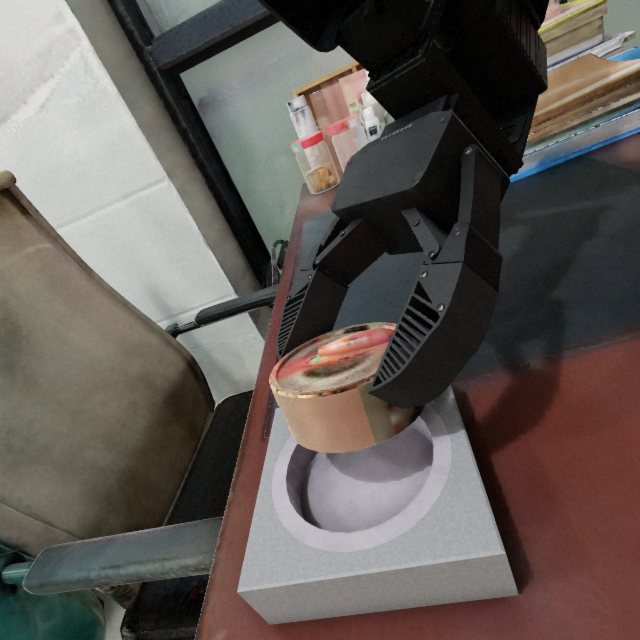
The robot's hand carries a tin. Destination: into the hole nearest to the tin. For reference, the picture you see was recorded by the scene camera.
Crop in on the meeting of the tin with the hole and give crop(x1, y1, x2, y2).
crop(210, 290, 500, 580)
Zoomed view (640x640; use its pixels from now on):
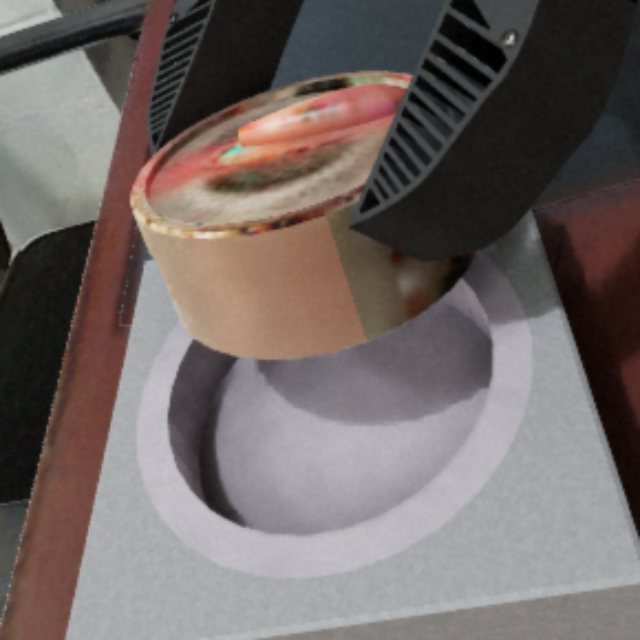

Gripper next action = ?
Swing the tin's top 7 deg left and 11 deg closer to the camera, pivoting on its bottom. Move the tin 12.4 mm left and 22.0 mm closer to the camera. Then push it straight in.
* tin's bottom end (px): (324, 257)
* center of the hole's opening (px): (322, 367)
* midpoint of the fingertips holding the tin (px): (255, 263)
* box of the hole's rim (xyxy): [168, 242, 493, 535]
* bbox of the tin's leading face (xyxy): [178, 177, 482, 362]
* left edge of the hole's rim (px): (170, 447)
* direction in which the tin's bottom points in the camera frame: [0.31, 0.90, 0.29]
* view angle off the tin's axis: 60 deg
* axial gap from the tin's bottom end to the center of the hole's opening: 9.4 mm
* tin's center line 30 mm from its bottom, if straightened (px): (281, 167)
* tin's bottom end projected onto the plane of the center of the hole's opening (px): (337, 282)
